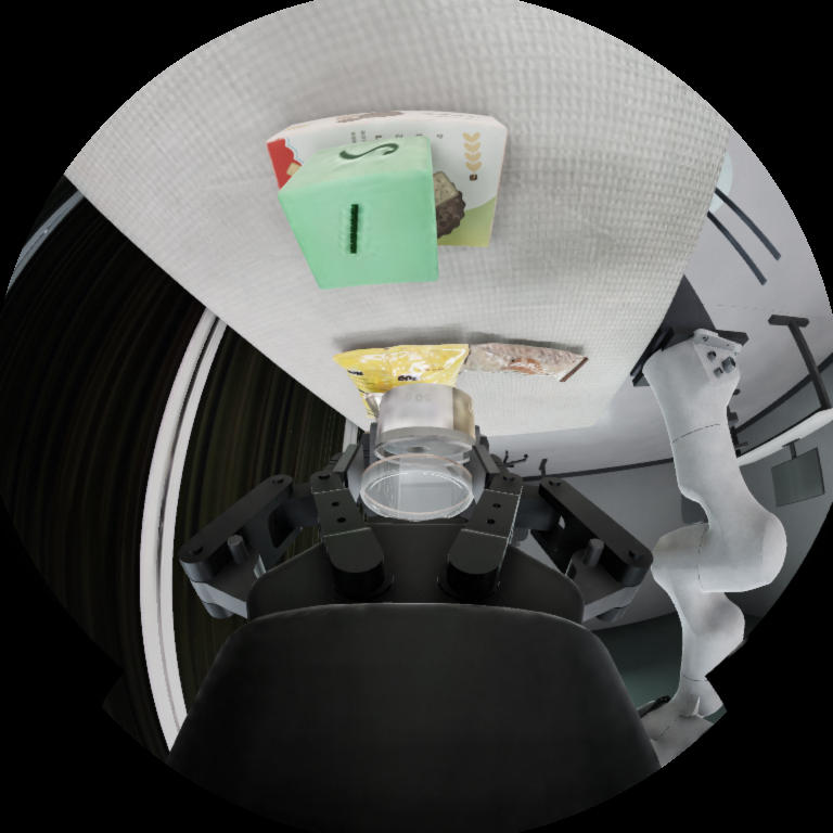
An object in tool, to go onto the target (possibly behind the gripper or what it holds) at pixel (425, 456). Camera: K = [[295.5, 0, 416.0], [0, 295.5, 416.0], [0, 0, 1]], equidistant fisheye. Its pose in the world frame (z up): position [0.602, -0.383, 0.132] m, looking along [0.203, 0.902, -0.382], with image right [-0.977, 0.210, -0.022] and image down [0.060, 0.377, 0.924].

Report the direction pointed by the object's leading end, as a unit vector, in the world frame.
[0.08, 0.38, -0.92]
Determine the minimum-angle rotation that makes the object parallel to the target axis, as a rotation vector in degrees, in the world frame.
[-22, 5, 0]
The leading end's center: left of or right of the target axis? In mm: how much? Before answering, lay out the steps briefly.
Leading end at x=417, y=487, target at x=425, y=456
Gap along the axis ≈ 18.3 mm
Pushed straight on, it lands at x=417, y=456
Its miss has a component of 7.6 px left
Scale that way ≈ 1.75 px/mm
Offset = 7.6 / 1.75 = 4.3 mm
Answer: Left, 4.3 mm
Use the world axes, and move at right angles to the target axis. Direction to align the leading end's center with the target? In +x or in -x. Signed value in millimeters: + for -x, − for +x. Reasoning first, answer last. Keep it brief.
Move right ≈ 4.3 mm, along [-0.98, 0.20, 0.00]
Move away from the camera ≈ 0.1 mm, along [0.20, 0.98, 0.00]
x: 4.3 × -0.98 + 0.1 × 0.2 = -4.2 mm
Answer: 4.2
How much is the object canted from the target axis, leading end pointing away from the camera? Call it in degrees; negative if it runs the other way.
23
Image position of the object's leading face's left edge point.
x=360, y=486
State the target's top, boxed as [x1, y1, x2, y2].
[373, 440, 477, 467]
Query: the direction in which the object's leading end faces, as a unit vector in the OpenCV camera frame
[0.02, -0.70, 0.71]
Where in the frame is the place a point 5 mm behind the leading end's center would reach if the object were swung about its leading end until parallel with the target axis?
x=416, y=496
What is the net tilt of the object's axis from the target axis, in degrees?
23°
